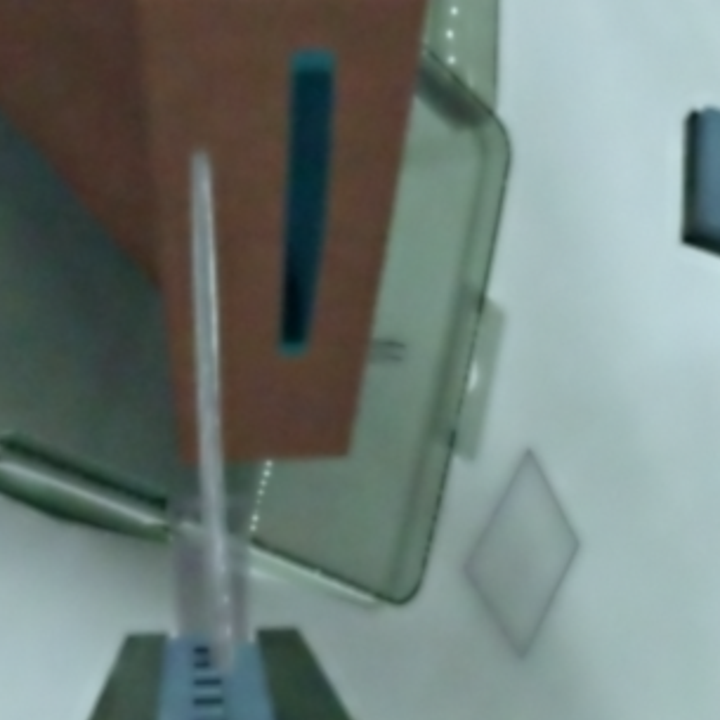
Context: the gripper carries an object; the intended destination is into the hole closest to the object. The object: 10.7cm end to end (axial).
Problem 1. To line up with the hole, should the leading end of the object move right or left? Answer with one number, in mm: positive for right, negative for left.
14
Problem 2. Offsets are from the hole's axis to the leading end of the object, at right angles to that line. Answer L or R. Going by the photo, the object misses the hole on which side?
L
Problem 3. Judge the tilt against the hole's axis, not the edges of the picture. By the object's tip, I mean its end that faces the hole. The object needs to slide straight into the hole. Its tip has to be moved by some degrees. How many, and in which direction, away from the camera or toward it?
10.1 degrees, toward the camera.
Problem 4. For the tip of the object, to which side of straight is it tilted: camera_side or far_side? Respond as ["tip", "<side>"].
["tip", "far_side"]
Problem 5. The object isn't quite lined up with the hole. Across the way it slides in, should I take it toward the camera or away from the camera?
toward
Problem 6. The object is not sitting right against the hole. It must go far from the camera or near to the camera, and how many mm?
Near to the camera, by 3 mm.
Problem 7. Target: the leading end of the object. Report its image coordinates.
(208, 314)
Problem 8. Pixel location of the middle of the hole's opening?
(304, 225)
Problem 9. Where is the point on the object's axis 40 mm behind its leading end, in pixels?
(226, 562)
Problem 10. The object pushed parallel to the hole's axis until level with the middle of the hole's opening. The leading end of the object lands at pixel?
(203, 250)
